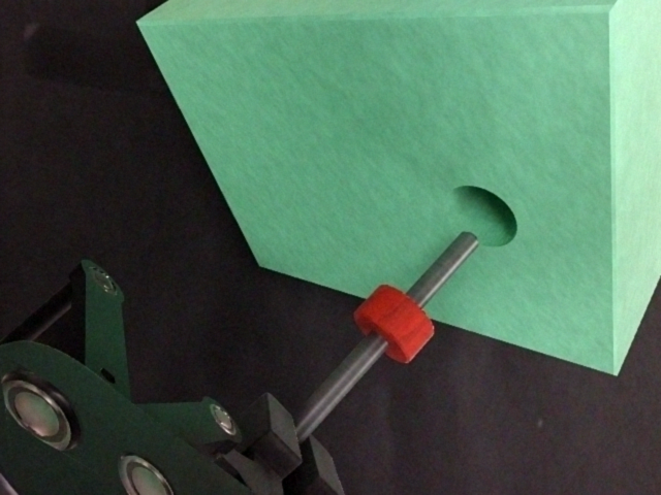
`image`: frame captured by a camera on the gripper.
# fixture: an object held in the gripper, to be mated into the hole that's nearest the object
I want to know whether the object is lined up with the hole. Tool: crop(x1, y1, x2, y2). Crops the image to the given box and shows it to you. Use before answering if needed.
crop(300, 130, 590, 420)
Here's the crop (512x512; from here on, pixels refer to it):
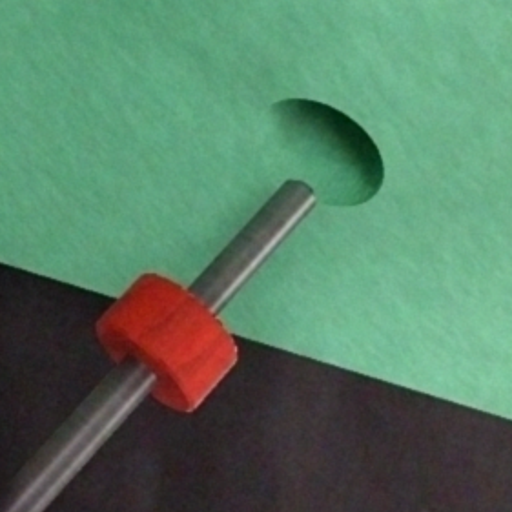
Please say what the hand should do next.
Tilt the object's rear end 7° right and 13° closer to the camera, pivoting on its leading end. Shift the object 1 mm left and 3 mm farther from the camera. Then slide it straight in.
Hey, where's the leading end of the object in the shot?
(304, 188)
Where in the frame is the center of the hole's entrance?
(317, 154)
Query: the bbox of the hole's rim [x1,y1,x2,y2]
[255, 98, 384, 206]
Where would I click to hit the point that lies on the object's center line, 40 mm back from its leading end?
(73, 443)
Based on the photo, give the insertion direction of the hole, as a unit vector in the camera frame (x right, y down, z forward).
[0.56, -0.65, 0.51]
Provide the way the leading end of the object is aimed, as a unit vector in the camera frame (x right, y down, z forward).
[0.68, -0.68, 0.29]
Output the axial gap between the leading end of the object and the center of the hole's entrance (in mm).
8 mm
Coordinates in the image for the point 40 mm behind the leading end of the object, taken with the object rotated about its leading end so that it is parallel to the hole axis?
(121, 452)
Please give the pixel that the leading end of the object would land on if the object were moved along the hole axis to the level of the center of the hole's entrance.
(333, 147)
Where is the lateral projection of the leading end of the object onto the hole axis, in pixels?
(289, 194)
